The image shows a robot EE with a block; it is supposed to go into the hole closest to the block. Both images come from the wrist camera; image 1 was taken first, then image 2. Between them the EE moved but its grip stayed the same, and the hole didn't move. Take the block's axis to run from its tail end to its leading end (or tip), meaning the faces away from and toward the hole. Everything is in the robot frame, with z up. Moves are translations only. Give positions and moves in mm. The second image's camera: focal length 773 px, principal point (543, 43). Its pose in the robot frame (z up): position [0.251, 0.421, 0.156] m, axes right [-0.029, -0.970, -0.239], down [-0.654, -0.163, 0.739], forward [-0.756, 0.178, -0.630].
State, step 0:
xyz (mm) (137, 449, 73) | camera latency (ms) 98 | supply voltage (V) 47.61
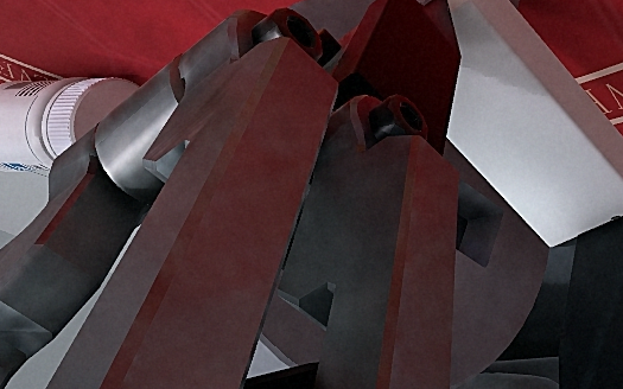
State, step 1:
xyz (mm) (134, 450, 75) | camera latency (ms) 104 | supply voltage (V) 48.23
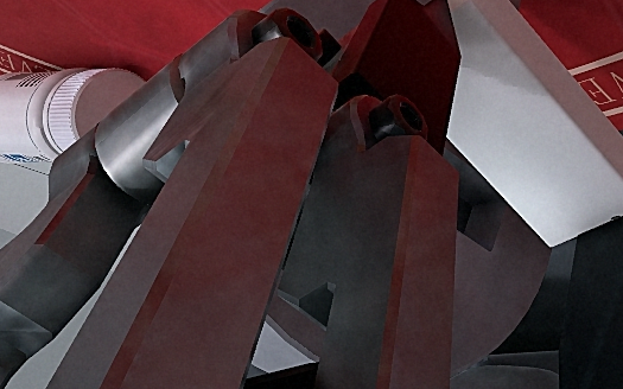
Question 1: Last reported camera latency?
104 ms
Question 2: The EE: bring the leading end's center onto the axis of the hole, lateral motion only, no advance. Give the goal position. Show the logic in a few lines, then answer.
Now at (134, 450, 75)
Move by (-1, -1, -4)
x: 134 - 1 = 133
y: 450 - 1 = 449
z: 75 - 4 = 71
Final answer: (133, 449, 71)
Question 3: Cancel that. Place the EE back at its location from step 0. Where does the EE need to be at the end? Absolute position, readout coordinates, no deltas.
(137, 449, 73)
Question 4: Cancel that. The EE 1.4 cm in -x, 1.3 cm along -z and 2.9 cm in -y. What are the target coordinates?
(120, 421, 62)
